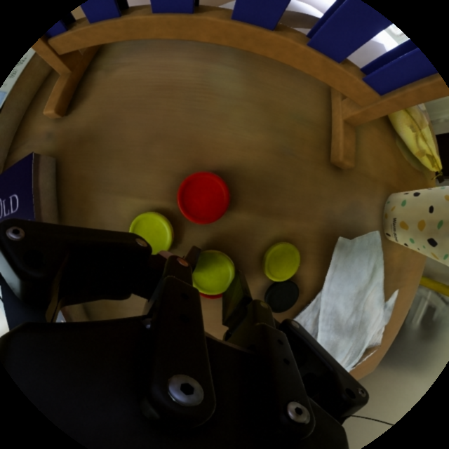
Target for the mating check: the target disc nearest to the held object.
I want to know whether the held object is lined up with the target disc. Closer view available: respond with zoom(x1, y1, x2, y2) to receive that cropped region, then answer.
zoom(150, 200, 270, 320)
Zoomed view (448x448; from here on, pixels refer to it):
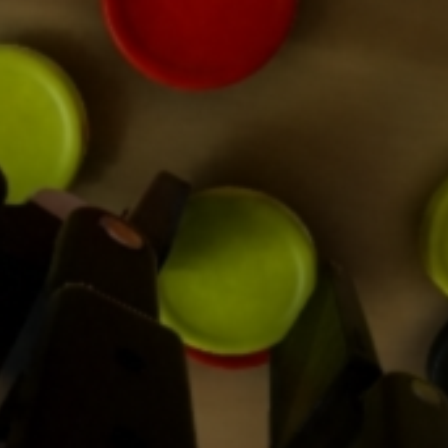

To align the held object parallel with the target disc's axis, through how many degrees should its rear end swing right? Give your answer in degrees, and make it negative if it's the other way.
6

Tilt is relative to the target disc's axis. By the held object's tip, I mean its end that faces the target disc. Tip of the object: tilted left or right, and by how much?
Right by 6°

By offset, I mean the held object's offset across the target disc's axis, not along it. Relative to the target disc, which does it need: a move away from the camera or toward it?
away

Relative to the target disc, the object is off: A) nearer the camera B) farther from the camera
A
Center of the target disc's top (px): (238, 301)
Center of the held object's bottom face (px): (231, 267)
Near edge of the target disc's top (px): (222, 225)
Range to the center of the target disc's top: 13.2 cm
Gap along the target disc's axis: 2 mm
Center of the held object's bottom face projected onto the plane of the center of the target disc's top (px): (229, 262)
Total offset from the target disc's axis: 8 mm
